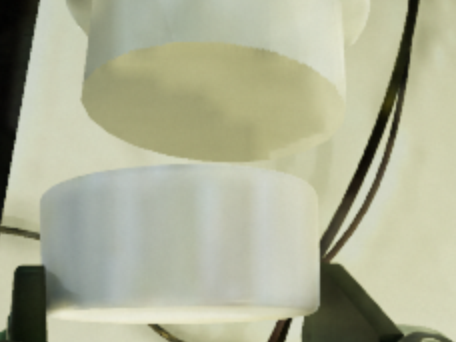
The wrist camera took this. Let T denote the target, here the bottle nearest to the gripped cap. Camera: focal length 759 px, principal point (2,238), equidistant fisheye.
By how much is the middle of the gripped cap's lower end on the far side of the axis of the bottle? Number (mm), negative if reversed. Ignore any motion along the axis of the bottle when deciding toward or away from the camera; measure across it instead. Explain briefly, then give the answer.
Leading end at (178,196), bottle at (213,111)
Gap along the axis ≈ 13.2 mm
Pushed straight on, it lands at (182,142)
Its miss has a component of 32.9 px away from the camera
Scale that way ≈ 1.93 px/mm
Offset = 32.9 / 1.93 = 17.0 mm
=> 17.0

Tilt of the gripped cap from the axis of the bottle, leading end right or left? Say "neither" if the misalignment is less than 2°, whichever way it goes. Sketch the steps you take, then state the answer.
Leading end at (178,196)
20 mm back along its center line: (180,286)
If it were straight, that would be at (170,284)
The difference has a component of 10.1 px right
At about 4.59 px/mm, that's 10.1 / 4.59 = 2.2 mm
Its back end leans asin(2.2 / 20) = 6° that way, so its leading end points left
=> left

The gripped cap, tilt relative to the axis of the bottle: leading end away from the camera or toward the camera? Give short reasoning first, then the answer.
Leading end at (178,196)
20 mm back along its center line: (180,286)
If it were straight, that would be at (170,284)
The difference has a component of 2.6 px away from the camera
At about 1.04 px/mm, that's 2.6 / 1.04 = 2.5 mm
Its back end leans asin(2.5 / 20) = 7° that way, so its leading end points toward the camera
=> toward

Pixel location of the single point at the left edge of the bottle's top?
(81,102)

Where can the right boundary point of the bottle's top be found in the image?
(344,122)

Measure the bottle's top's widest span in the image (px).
265

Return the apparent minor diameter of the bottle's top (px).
119

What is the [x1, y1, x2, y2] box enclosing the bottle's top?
[81, 42, 345, 162]

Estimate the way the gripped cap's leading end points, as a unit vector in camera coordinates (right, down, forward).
[0.01, -0.99, 0.16]

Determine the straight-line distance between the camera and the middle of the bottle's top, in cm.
15.9 cm
